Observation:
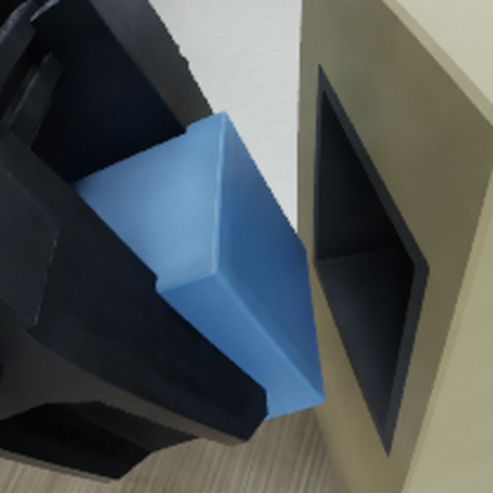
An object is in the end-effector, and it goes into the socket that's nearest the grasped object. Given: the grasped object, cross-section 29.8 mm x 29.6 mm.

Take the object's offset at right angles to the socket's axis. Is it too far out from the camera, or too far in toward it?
Too far out from the camera, 2.3 mm.
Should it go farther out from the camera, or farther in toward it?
Farther in toward the camera, 2.3 mm.
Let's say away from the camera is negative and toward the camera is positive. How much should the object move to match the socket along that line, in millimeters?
+2.3 mm
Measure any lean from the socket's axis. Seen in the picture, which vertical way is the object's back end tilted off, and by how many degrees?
Down, 9°
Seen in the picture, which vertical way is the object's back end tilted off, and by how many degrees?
Down, 9°
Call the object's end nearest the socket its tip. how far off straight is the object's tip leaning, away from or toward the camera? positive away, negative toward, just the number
-23°
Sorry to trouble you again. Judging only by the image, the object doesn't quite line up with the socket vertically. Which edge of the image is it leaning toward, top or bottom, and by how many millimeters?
Top, 2.8 mm
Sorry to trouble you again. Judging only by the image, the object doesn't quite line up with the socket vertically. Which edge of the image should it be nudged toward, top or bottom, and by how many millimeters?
Bottom, 2.8 mm
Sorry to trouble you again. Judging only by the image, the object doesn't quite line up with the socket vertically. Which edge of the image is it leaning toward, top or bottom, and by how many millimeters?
Top, 2.8 mm
